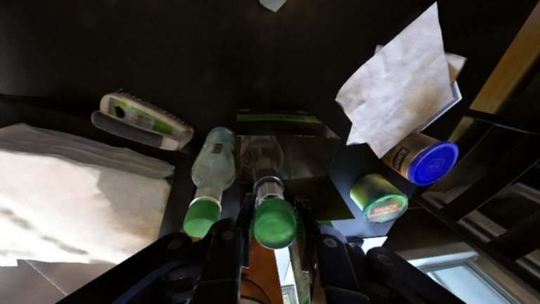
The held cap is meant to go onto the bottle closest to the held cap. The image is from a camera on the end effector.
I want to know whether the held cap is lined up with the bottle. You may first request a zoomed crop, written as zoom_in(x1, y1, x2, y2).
zoom_in(220, 160, 320, 260)
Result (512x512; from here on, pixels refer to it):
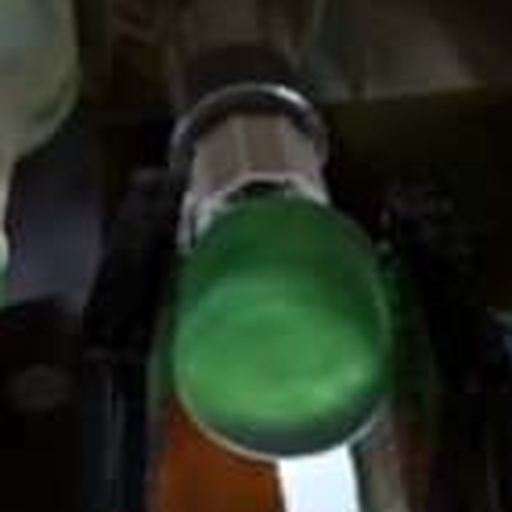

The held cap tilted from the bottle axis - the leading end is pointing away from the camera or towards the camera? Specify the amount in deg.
13° away

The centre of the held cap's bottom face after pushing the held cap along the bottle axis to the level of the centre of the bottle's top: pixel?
(265, 198)

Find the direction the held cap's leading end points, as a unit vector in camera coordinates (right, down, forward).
[0.03, -0.30, 0.95]

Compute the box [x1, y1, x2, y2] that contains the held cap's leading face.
[186, 194, 381, 357]

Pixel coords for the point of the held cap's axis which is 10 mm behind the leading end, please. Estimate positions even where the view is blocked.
(283, 335)

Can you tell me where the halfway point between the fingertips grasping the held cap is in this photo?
(284, 244)

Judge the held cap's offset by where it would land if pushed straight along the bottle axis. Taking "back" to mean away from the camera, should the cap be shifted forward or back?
back

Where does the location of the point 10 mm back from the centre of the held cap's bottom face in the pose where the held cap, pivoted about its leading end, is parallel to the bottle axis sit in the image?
(298, 346)

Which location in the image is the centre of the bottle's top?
(263, 222)

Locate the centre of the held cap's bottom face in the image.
(283, 279)

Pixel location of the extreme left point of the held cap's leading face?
(188, 292)

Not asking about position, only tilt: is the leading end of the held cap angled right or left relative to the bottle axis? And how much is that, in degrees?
8° right
